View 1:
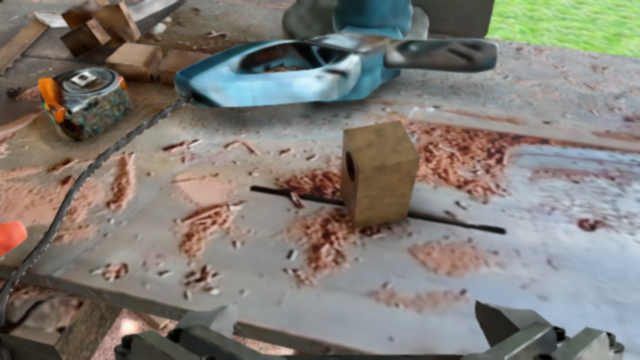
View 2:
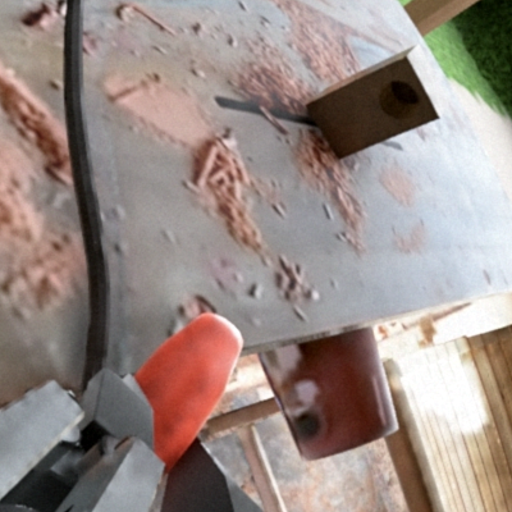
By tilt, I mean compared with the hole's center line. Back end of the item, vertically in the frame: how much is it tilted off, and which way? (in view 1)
14.3°, down
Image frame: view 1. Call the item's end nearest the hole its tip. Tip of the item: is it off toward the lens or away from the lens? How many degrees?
Toward the lens, 5.9°
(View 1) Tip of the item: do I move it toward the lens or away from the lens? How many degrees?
Away from the lens, 5.9°
